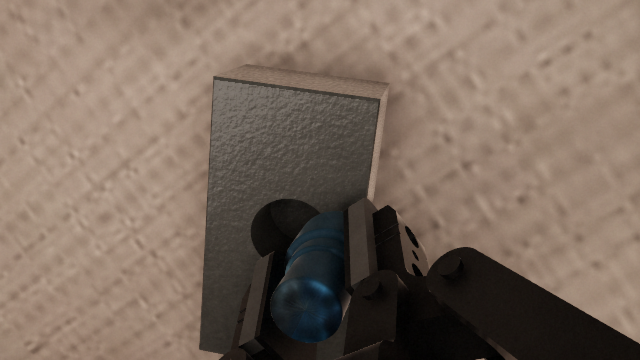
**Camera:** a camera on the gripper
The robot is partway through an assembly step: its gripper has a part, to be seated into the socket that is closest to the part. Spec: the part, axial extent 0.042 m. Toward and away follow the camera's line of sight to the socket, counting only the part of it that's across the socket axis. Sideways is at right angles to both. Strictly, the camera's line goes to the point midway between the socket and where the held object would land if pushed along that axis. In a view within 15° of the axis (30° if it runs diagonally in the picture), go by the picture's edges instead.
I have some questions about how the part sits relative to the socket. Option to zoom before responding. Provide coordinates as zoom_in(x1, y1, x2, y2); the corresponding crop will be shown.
zoom_in(220, 10, 570, 360)
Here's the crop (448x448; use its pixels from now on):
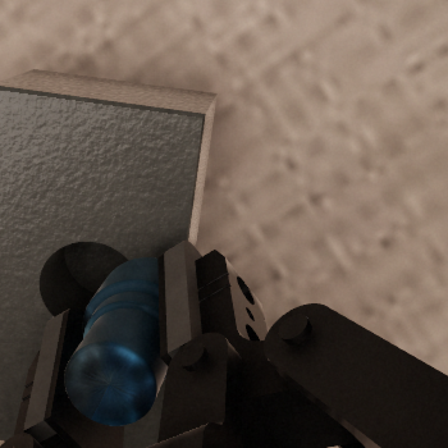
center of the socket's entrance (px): [89, 288]
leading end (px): [152, 304]
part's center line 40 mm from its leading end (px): [116, 382]
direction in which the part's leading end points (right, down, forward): [0.19, -0.26, 0.95]
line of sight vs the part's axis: 23.3 deg
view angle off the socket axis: 25.5 deg
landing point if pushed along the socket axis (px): [159, 286]
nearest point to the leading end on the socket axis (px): [78, 306]
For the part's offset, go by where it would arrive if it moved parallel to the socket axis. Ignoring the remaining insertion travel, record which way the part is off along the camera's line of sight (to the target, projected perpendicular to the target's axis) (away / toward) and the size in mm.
Toward, 9.2 mm
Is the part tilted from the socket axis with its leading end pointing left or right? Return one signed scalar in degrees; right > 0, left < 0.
+1.2
